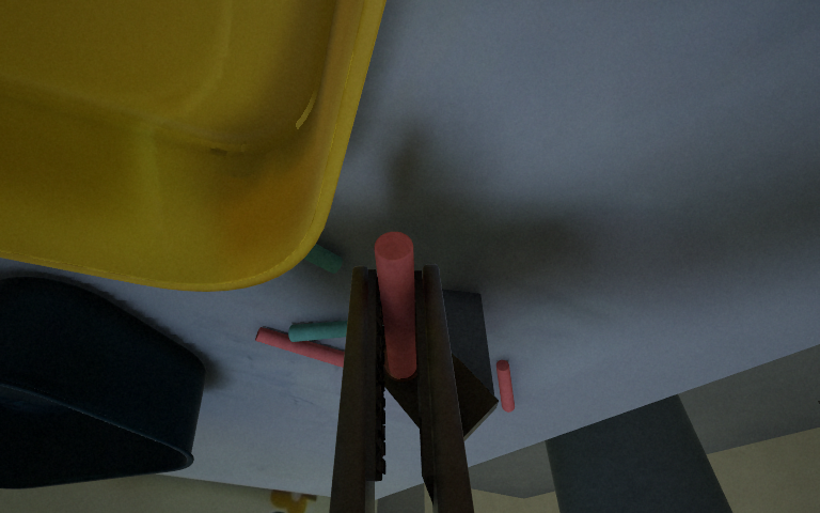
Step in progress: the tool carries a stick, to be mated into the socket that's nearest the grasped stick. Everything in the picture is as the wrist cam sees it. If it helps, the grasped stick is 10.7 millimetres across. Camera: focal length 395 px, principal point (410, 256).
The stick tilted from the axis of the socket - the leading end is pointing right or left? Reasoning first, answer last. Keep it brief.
Leading end at (402, 364)
50 mm back along its center line: (397, 296)
If it were straight, that would be at (367, 335)
The difference has a component of 28.0 px right
At about 3.56 px/mm, that's 28.0 / 3.56 = 7.9 mm
Its tail end leans asin(7.9 / 50) = 9° that way, so its leading end points left
=> left
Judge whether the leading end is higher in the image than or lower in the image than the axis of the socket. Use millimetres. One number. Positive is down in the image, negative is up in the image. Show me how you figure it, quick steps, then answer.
Leading end at (402, 364), socket at (402, 359)
Gap along the axis ≈ 2.9 mm
Pushed straight in, it lands at (404, 366)
Its miss has a component of 6.9 px down in the image
Scale that way ≈ 2.63 px/mm
Offset = 6.9 / 2.63 = 2.6 mm
=> 2.6
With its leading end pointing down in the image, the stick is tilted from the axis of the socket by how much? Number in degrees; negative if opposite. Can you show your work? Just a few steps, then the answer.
Leading end at (402, 364)
50 mm back along its center line: (397, 296)
If it were straight, that would be at (367, 335)
The difference has a component of 38.9 px up in the image
At about 3.56 px/mm, that's 38.9 / 3.56 = 10.9 mm
Its tail end leans asin(10.9 / 50) = 13° that way, so its leading end points down in the image
=> 13
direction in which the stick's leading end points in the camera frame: [0.01, 0.60, 0.80]
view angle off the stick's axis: 22°
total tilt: 16°
